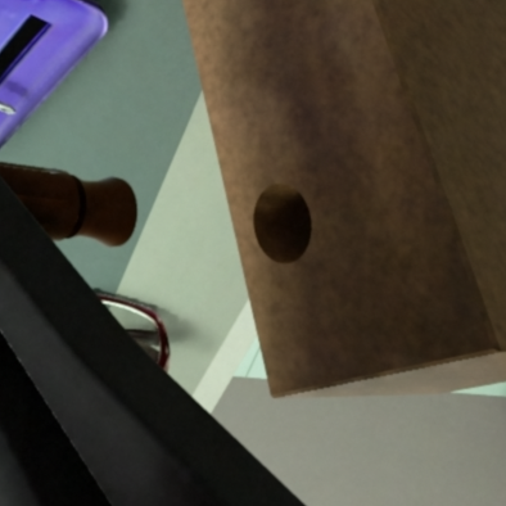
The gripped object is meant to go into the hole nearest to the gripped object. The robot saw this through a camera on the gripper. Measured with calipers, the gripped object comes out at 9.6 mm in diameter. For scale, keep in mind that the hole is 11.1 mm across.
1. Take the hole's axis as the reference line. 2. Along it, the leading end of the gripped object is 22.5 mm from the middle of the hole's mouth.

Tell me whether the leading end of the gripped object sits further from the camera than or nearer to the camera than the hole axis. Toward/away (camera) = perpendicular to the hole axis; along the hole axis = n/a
further

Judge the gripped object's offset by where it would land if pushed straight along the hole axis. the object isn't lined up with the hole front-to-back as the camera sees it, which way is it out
back, away from the camera
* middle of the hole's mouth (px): (281, 222)
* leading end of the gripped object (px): (118, 212)
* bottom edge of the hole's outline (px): (282, 263)
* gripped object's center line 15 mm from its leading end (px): (31, 201)
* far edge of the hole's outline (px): (253, 220)
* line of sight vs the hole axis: 43°
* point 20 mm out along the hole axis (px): (176, 213)
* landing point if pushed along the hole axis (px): (234, 222)
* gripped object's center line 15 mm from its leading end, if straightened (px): (31, 204)
